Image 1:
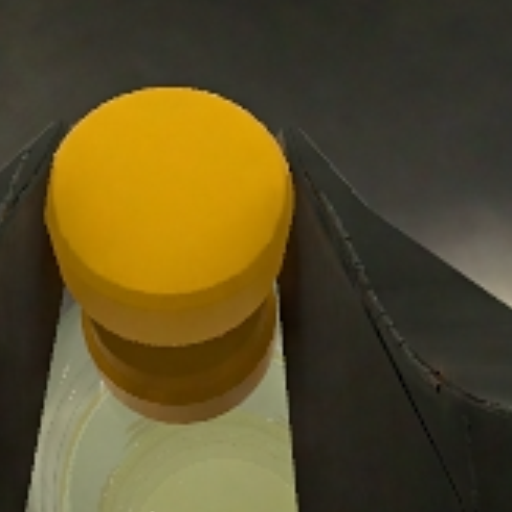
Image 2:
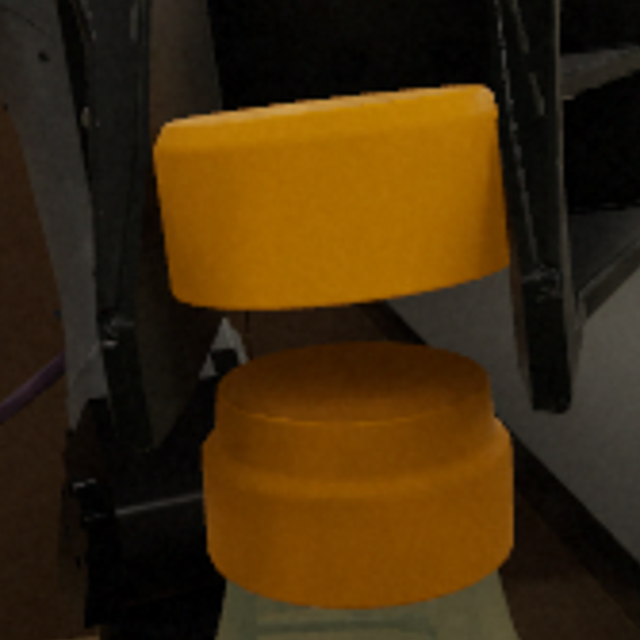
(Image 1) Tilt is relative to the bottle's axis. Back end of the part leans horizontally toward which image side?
Right

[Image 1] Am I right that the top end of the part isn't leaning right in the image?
No

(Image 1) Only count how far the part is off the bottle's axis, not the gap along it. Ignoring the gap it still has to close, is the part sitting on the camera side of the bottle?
No

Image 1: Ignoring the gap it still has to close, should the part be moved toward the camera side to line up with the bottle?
Yes

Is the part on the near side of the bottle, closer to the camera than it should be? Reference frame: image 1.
No

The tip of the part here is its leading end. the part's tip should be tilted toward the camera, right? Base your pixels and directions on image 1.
yes
